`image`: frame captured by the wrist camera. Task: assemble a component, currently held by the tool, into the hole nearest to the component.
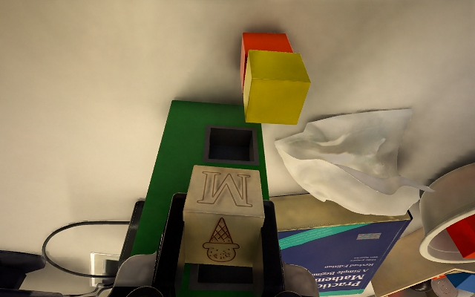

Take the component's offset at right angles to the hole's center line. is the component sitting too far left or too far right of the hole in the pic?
too far left
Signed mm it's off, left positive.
6 mm
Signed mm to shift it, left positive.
-6 mm
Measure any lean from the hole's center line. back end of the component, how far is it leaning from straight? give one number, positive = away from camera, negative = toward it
+14.5°
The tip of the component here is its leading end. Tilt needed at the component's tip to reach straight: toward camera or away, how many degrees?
Away, 14.5°
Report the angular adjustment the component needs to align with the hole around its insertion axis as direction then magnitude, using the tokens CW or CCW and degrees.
CCW 1.8
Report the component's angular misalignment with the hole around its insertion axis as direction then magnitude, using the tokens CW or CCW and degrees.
CW 1.8
